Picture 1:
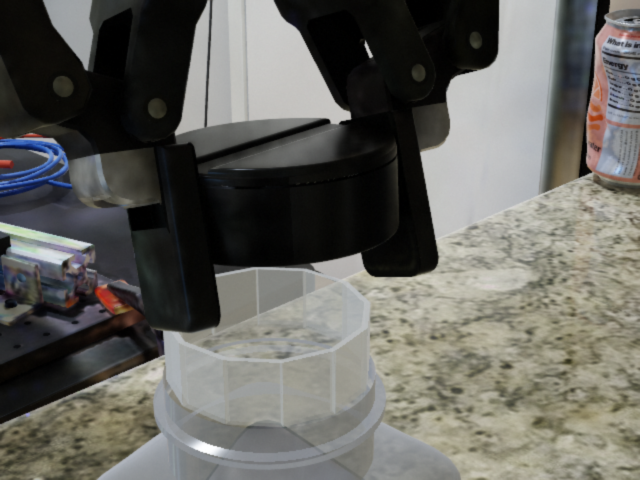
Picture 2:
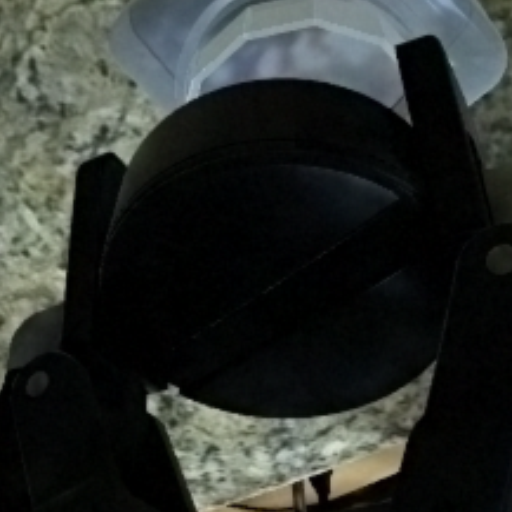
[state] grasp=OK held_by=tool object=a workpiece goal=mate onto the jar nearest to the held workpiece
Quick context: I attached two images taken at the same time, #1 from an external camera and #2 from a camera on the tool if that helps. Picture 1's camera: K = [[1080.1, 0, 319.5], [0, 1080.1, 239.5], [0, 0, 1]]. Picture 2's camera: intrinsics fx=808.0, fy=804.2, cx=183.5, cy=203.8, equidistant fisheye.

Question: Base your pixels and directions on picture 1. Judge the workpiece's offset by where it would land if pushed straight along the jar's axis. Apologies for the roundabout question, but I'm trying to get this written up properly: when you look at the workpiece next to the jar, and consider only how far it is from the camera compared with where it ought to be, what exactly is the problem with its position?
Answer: It's too far from the camera

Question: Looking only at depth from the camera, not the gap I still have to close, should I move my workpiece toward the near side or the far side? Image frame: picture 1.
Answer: Toward the near side.

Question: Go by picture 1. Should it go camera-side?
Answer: Yes.

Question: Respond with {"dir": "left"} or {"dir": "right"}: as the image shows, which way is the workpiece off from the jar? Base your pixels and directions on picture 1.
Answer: {"dir": "right"}

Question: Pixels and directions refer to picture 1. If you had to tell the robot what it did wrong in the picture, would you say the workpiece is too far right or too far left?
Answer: I'd say it's too far right.

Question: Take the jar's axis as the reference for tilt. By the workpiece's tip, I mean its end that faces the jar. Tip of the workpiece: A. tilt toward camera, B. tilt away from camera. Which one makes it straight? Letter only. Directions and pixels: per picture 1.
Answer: B

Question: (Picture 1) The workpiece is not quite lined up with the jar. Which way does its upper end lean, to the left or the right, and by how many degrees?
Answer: To the left, 2.4°

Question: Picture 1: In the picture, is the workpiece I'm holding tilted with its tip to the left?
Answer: No
